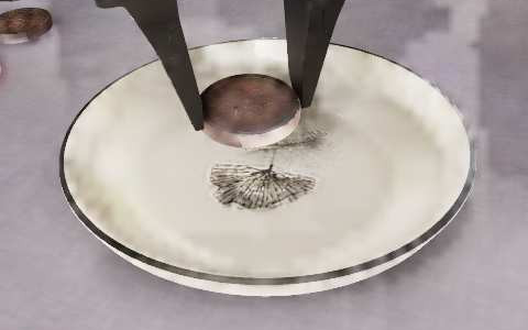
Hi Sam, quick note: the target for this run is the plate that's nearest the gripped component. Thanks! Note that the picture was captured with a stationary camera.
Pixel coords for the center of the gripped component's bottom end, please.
(247, 115)
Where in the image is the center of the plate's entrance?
(258, 130)
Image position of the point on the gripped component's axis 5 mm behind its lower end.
(247, 106)
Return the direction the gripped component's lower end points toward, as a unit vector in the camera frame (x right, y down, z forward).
[0.07, 0.79, 0.61]
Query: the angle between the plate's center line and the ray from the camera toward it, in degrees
55 deg
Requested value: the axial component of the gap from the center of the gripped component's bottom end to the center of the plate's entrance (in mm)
3 mm
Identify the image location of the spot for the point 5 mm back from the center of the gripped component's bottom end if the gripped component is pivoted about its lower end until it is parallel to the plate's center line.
(247, 106)
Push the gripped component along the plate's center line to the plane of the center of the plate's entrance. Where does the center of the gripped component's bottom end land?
(248, 120)
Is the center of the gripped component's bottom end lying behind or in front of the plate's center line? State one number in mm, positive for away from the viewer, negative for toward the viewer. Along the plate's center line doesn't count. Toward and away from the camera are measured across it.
8
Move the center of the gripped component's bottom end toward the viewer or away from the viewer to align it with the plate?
toward
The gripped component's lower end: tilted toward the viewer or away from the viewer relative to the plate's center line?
away
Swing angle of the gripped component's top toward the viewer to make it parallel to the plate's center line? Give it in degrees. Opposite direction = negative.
-5
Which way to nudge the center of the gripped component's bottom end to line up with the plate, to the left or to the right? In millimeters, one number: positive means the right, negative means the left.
4
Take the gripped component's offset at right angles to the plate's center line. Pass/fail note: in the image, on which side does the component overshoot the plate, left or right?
Left
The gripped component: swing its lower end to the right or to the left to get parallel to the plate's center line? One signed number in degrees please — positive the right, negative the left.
1
